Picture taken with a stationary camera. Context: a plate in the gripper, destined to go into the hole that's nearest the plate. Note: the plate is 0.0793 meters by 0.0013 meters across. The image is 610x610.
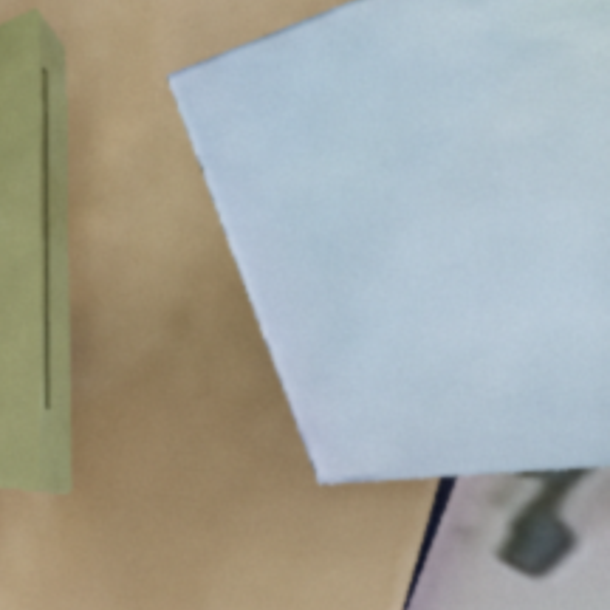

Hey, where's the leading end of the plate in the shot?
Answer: (233, 255)

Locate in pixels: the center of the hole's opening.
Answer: (46, 229)

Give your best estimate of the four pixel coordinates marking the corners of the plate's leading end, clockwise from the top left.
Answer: (166, 75), (319, 483), (317, 483), (166, 79)

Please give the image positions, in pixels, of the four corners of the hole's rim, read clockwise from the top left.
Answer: (43, 66), (47, 72), (49, 410), (45, 408)

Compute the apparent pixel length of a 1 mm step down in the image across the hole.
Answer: 4.5

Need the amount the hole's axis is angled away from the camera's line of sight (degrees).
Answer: 72

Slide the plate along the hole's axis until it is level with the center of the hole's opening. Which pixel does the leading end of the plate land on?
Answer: (45, 281)

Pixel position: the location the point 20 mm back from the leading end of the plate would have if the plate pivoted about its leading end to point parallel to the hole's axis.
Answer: (408, 231)

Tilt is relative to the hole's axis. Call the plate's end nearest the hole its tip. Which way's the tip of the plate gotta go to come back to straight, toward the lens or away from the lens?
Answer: Away

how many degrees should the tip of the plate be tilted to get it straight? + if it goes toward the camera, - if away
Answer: -14°

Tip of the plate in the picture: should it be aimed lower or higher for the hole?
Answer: higher

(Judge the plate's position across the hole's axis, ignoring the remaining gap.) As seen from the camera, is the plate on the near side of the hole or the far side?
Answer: near

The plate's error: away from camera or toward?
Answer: Toward the camera.

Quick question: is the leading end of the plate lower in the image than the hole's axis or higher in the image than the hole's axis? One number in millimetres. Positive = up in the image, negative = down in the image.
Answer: -11

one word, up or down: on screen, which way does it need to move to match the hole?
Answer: up

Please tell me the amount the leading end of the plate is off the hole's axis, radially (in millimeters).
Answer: 12
